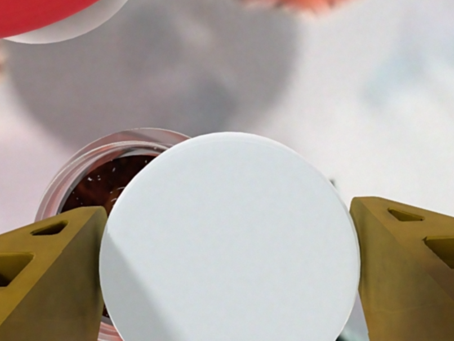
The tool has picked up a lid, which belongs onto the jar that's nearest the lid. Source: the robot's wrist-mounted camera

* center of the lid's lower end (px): [230, 250]
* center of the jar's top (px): [127, 237]
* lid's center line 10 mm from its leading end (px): [230, 266]
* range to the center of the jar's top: 11.5 cm
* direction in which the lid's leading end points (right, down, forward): [-0.02, -0.03, 1.00]
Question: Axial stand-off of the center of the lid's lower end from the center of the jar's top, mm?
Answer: Can't tell exactly from nearly end-on: roughly 1 to 13 mm. A look from the side would help.
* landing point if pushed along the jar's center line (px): [229, 247]
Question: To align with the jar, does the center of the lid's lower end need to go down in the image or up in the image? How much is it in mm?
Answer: up, 2.5 mm
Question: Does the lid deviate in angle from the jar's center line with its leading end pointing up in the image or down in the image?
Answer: up
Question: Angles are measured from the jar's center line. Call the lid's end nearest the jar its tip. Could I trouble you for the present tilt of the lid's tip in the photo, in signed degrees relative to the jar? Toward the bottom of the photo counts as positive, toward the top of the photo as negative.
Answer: -14°
